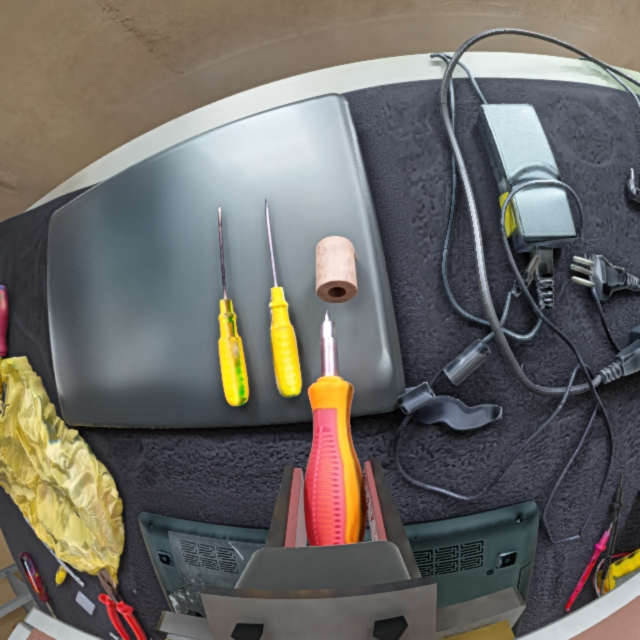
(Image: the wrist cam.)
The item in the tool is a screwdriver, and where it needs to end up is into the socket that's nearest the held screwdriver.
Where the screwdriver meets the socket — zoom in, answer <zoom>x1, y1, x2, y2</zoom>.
<zoom>270, 220, 400, 350</zoom>
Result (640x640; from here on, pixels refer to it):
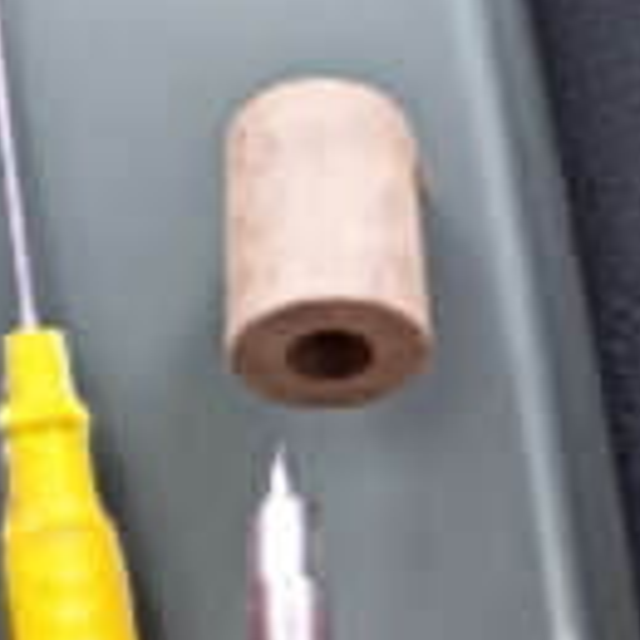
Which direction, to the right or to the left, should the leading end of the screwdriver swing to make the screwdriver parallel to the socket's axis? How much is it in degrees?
Right, 1 deg
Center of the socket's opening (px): (329, 356)
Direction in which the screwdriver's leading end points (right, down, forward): [-0.03, -0.88, 0.48]
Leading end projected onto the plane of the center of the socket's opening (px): (277, 338)
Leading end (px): (280, 442)
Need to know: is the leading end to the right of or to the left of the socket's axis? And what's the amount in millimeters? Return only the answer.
Left, 5 mm
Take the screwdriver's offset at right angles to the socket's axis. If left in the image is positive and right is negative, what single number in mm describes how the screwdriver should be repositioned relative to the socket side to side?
-5 mm
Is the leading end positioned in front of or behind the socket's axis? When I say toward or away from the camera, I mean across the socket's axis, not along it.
In front
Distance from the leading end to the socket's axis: 6 mm
